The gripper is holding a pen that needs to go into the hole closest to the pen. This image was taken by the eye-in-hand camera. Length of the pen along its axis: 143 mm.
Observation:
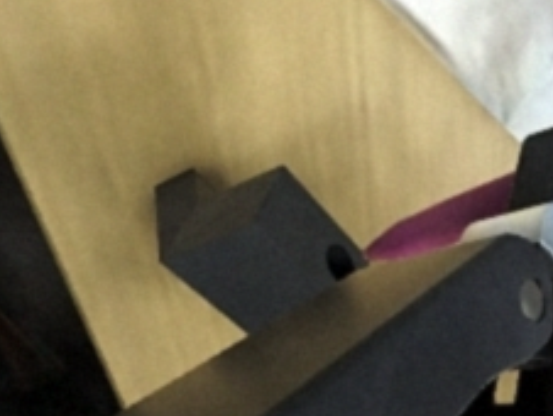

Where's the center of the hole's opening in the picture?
(340, 264)

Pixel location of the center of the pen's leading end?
(365, 255)

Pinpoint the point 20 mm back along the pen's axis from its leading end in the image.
(426, 231)

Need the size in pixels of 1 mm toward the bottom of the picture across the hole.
3.7

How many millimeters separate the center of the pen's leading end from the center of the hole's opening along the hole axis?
12.6 mm

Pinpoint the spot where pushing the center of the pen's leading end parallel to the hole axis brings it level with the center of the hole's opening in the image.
(323, 271)

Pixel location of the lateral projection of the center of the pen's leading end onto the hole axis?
(380, 248)

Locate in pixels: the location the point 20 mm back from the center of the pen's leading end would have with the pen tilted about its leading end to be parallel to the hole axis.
(434, 228)

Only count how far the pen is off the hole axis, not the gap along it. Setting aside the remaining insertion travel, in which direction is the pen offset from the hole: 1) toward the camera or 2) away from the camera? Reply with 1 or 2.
1

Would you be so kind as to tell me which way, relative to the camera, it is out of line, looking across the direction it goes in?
Toward the camera

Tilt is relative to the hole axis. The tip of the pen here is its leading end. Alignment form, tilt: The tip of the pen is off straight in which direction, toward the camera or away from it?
The tip is off straight by 12° away from the camera.

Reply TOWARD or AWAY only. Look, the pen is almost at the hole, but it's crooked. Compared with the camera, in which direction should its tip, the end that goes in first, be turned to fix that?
TOWARD
